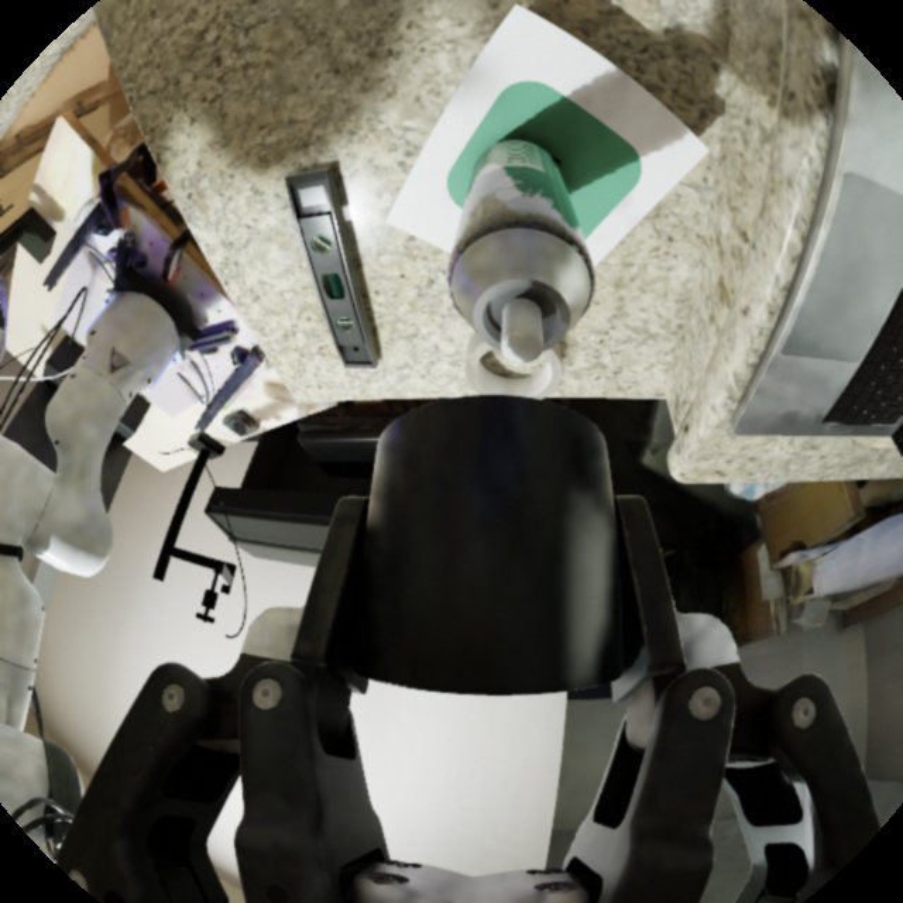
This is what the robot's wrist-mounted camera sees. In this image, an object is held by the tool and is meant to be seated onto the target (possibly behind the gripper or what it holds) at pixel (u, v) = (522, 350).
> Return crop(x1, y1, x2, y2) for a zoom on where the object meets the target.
crop(230, 310, 670, 750)
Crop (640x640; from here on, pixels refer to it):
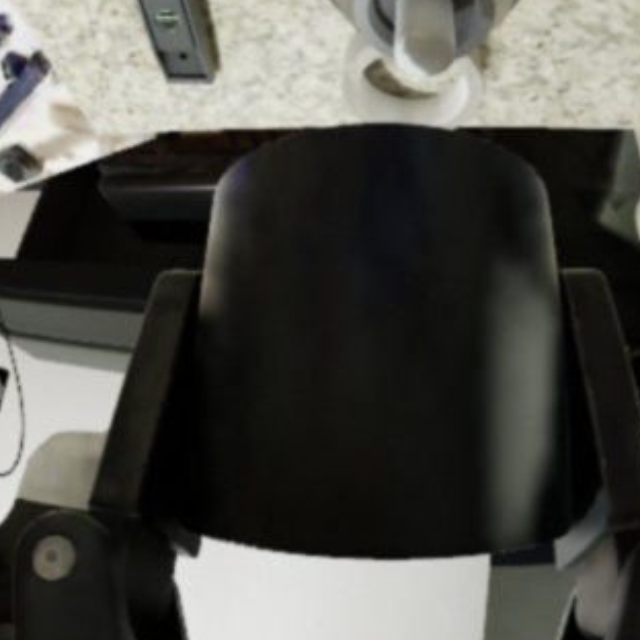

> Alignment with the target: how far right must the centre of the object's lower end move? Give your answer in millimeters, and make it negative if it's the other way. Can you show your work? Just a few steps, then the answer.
Leading end at (380, 218), target at (425, 57)
Gap along the axis ≈ 36.5 mm
Pushed straight on, it lands at (390, 57)
Its miss has a component of 34.5 px left
Scale that way ≈ 5.17 px/mm
Offset = 34.5 / 5.17 = 6.7 mm
=> 6.7

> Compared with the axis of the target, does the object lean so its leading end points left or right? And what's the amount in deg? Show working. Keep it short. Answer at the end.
Leading end at (380, 218)
30 mm back along its center line: (379, 415)
If it were straight, that would be at (364, 410)
The difference has a component of 13.9 px right
At about 7.42 px/mm, that's 13.9 / 7.42 = 1.9 mm
Its rear end leans asin(1.9 / 30) = 4° that way, so its leading end points left
=> 4° left

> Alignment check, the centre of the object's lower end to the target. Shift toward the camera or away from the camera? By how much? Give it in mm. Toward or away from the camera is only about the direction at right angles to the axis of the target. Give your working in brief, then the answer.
Leading end at (380, 218), target at (425, 57)
Gap along the axis ≈ 36.5 mm
Pushed straight on, it lands at (390, 57)
Its miss has a component of 1.4 px away from the camera
Scale that way ≈ 3.8 px/mm
Offset = 1.4 / 3.8 = 0.4 mm
=> 0.4 mm toward

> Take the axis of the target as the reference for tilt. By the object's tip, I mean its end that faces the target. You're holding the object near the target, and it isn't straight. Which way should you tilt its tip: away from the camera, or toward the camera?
away

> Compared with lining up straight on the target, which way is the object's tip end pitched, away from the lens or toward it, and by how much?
Toward the lens, 6°

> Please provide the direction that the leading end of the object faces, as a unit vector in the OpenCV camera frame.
[0.04, -0.89, 0.46]

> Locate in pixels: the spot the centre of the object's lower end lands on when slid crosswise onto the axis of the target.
(423, 219)
